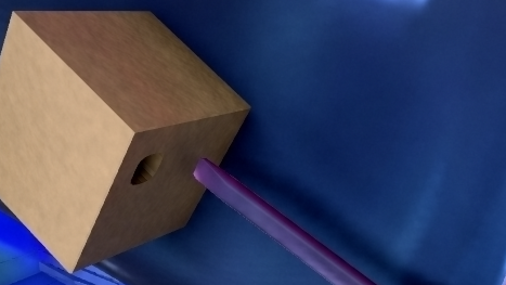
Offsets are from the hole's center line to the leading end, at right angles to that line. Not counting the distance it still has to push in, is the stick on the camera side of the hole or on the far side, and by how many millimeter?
On the camera side, 5 mm.
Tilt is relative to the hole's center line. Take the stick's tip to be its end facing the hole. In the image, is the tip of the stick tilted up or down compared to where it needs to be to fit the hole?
down
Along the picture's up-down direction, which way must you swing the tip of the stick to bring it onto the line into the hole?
Upward
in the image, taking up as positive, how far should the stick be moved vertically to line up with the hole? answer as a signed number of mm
-11 mm
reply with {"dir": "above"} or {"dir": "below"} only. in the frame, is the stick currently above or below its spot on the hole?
{"dir": "above"}
